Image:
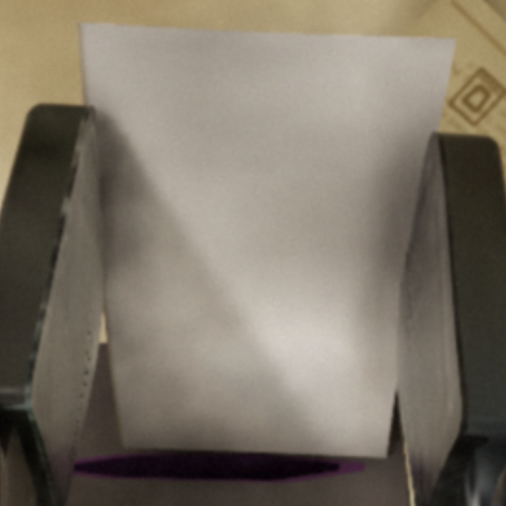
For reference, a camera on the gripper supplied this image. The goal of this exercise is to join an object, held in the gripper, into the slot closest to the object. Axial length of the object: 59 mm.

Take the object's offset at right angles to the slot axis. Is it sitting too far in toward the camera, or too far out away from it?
Too far out away from it
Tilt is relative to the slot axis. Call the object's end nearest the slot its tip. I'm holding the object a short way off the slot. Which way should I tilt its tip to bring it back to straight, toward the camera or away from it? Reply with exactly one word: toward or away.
away
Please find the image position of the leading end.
(253,454)
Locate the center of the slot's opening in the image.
(202,467)
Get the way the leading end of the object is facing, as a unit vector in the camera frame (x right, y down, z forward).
[-0.01, 0.78, 0.63]
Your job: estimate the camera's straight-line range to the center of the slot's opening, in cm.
12.4 cm
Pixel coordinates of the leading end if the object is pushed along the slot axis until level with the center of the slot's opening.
(253,457)
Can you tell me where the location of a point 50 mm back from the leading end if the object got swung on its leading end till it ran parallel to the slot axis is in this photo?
(241,177)
